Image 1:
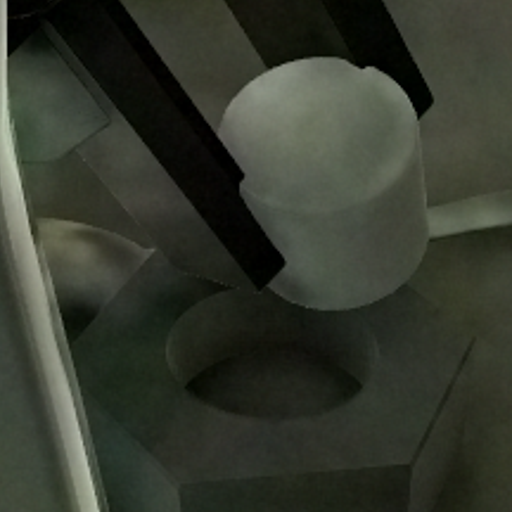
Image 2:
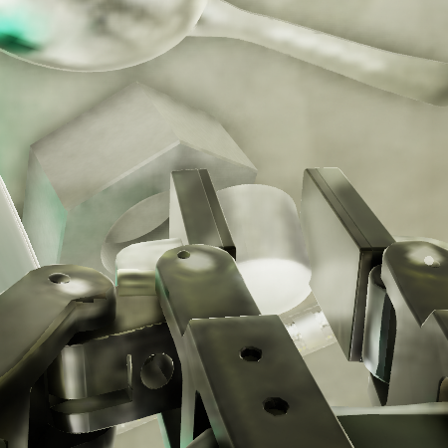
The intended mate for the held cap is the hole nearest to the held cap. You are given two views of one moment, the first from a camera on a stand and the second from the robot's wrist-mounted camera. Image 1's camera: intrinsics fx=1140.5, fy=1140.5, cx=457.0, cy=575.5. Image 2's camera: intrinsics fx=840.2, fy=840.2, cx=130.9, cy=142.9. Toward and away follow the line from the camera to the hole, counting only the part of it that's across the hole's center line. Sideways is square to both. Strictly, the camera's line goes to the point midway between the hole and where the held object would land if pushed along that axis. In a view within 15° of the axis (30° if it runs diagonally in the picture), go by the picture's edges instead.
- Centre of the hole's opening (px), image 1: [273, 347]
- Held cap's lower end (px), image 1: [338, 234]
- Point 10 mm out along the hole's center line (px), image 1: [271, 279]
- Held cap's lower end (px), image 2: [240, 218]
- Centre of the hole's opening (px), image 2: [156, 235]
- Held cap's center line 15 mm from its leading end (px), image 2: [254, 279]
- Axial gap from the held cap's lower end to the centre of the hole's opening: 6.4 mm
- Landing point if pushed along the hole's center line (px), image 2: [225, 198]
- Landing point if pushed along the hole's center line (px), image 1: [337, 276]
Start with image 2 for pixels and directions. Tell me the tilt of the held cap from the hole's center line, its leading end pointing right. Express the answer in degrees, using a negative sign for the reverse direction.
19.8
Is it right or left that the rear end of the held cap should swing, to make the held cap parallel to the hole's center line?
Right
